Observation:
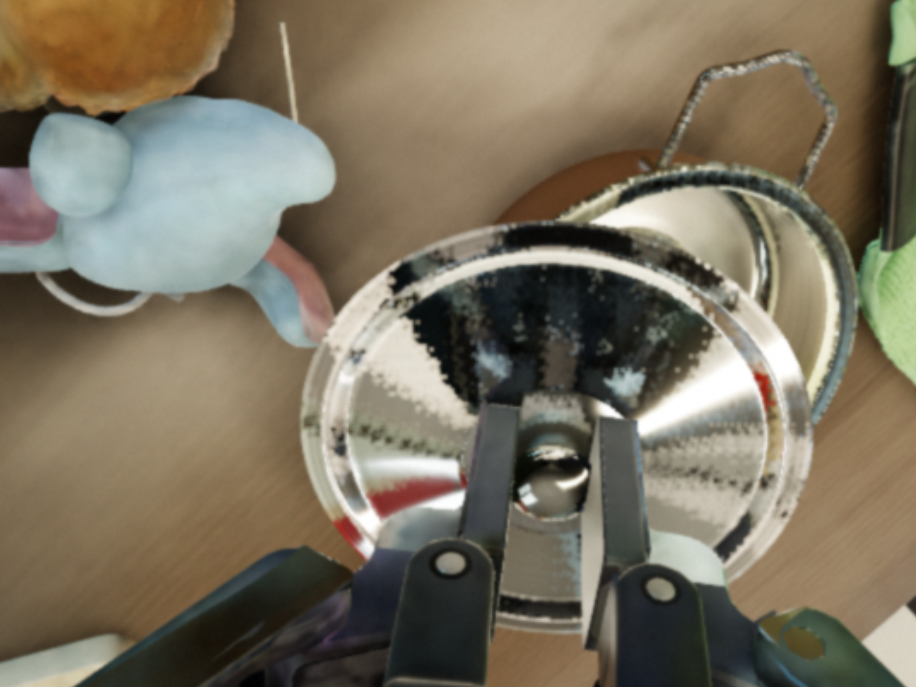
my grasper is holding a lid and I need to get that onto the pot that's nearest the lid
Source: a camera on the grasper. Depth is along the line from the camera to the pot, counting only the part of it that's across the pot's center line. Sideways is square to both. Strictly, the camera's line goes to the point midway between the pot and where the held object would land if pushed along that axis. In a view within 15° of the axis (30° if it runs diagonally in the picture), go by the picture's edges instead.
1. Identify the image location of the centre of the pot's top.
(667, 378)
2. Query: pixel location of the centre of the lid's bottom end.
(553, 449)
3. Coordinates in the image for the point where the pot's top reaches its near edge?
(564, 212)
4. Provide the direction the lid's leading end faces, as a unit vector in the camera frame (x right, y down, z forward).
[0.05, -0.47, 0.88]
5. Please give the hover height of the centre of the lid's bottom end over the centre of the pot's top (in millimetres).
17 mm
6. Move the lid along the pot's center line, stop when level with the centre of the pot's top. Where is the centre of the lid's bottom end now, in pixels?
(526, 401)
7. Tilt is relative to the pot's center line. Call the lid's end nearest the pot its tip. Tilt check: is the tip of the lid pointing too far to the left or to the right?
right
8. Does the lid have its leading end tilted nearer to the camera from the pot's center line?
no
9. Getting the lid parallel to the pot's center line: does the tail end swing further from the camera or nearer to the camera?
further
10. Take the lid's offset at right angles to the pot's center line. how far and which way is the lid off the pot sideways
28 mm left
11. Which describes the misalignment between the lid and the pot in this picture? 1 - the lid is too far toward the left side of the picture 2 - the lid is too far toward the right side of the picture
1
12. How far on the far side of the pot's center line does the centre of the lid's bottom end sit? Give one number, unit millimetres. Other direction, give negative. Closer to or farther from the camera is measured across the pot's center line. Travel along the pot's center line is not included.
-18
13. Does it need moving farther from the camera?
Yes.
